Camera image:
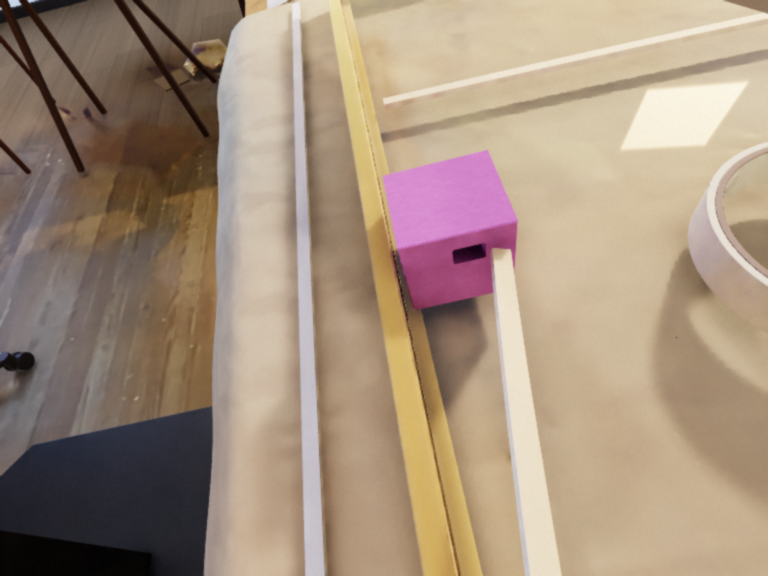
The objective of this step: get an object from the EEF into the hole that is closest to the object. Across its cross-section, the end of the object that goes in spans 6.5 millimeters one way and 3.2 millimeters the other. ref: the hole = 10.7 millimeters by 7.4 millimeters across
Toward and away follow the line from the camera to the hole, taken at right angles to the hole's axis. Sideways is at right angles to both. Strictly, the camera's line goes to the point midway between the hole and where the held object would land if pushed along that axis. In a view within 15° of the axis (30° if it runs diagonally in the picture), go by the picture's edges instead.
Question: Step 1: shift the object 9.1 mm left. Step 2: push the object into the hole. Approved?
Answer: Not yet. Tilt the object's rear end 8° right and 10° farther from the camera, pivoting on its leading end. Roll it 14° counterclockwise, as seen from its rear end. Then make that move, and guide it straight in.
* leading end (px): (500, 252)
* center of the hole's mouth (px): (469, 253)
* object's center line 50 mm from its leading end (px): (524, 396)
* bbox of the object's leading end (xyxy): [489, 247, 511, 256]
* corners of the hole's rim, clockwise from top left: (452, 250), (485, 242), (486, 257), (453, 264)
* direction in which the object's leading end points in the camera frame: [0.06, -0.73, 0.68]
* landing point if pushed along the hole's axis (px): (497, 244)
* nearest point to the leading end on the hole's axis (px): (472, 261)
